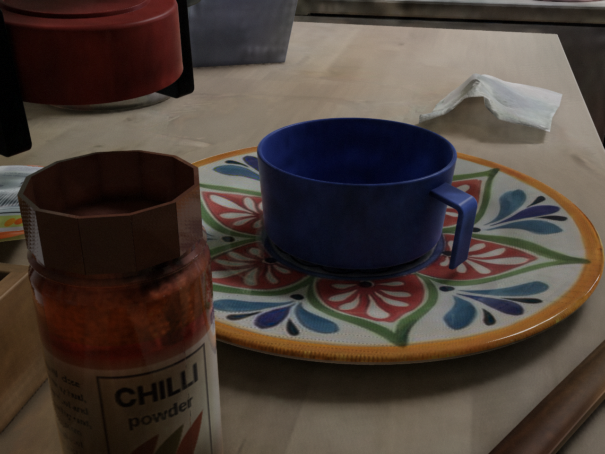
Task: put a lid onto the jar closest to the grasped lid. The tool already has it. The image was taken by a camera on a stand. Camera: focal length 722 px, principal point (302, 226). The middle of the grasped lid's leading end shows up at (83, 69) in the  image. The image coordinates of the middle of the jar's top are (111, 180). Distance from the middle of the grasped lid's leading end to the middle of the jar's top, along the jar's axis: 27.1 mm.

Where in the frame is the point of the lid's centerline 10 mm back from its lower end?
(79, 34)
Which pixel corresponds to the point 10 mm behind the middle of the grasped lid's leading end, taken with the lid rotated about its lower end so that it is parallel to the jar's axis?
(78, 33)
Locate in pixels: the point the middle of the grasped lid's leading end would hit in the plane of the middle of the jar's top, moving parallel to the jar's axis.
(95, 158)
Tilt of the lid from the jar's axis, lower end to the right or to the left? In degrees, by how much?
1° left
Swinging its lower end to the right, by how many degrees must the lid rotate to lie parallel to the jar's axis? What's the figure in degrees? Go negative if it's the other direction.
1
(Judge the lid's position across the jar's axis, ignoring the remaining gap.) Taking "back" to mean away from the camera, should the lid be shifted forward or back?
forward
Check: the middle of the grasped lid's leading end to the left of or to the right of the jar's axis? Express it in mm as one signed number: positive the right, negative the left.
-3.9
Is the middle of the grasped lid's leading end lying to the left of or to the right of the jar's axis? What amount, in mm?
3.9 mm left
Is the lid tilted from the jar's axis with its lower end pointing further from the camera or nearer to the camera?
Further
